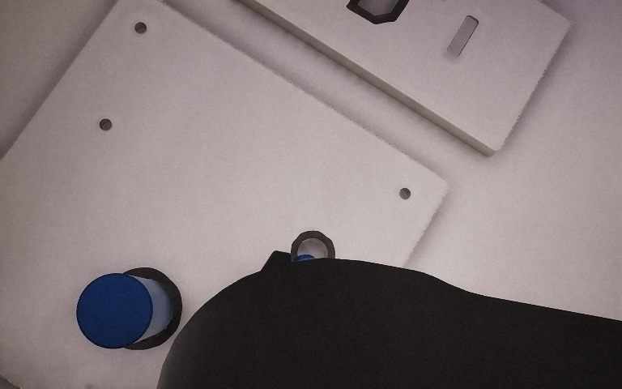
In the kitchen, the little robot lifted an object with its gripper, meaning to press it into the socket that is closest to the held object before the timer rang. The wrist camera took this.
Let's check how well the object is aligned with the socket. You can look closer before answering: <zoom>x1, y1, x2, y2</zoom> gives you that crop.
<zoom>250, 210, 390, 350</zoom>
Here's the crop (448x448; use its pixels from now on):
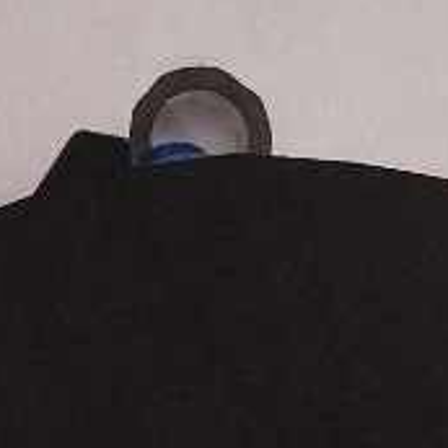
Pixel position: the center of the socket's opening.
(200, 139)
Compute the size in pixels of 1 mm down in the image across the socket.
11.4
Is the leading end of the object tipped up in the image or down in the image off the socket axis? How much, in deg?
Can't tell exactly from this view: somewhere between 33° up and 19° down. A closer look or another angle would help.
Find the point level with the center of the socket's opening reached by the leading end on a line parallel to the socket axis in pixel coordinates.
(156, 200)
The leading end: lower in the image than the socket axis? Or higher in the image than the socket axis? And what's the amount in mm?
5.4 mm lower
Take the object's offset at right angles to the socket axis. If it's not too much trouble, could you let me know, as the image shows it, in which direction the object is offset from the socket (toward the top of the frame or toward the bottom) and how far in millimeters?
Toward the bottom of the frame, 5.4 mm
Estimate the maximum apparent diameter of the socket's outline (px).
101
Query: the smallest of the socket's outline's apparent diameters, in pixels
98
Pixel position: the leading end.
(174, 192)
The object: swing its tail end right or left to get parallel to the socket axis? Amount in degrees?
Unclear from this view: probably between 39° left and 13° right. I'd look again from closer, or from another side.
